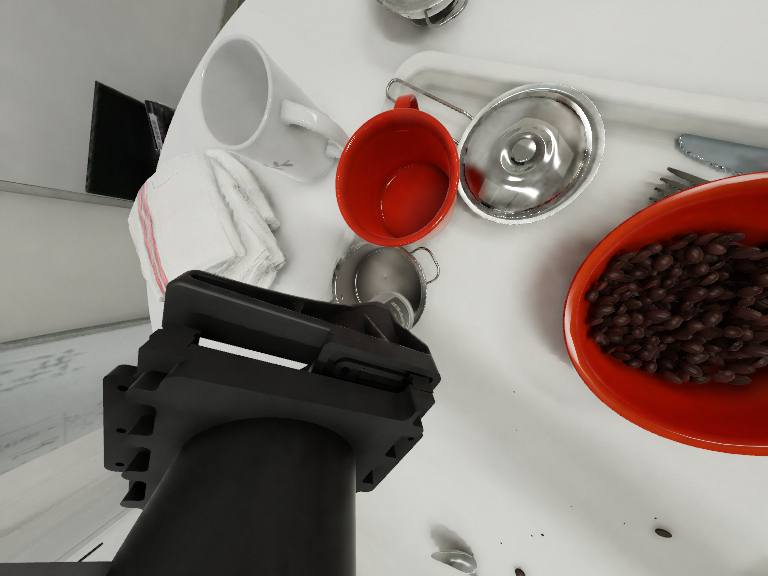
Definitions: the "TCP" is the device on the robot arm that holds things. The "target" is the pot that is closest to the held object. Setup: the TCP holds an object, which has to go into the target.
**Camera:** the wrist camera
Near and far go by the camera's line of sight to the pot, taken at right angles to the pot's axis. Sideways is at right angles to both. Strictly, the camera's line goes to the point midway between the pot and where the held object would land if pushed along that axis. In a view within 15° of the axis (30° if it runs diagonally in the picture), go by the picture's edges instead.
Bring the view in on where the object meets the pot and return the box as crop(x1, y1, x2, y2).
crop(270, 170, 510, 410)
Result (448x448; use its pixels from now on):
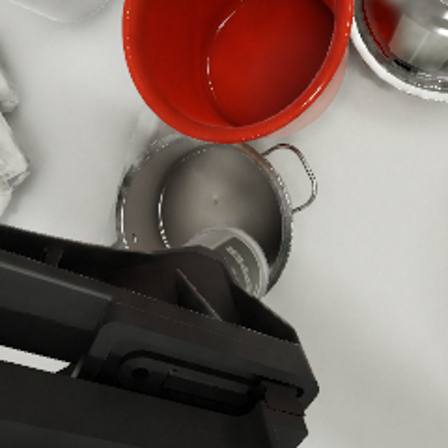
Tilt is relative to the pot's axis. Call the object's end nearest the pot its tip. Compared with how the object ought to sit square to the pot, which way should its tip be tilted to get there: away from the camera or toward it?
Away from the camera
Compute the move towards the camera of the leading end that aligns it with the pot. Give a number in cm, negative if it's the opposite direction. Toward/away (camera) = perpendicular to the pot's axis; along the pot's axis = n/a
-0.4
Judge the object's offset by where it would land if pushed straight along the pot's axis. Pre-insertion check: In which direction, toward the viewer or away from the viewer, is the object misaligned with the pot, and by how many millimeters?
Toward the viewer, 4 mm
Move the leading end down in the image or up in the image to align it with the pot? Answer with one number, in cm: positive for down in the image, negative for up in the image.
-2.6
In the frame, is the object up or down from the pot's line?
It's down from the line in the frame.
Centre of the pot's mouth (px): (197, 226)
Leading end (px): (225, 269)
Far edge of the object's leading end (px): (191, 287)
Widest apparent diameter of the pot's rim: 175 px
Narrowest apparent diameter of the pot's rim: 160 px
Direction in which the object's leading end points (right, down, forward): [0.42, -0.18, 0.89]
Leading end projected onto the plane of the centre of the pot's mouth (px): (228, 266)
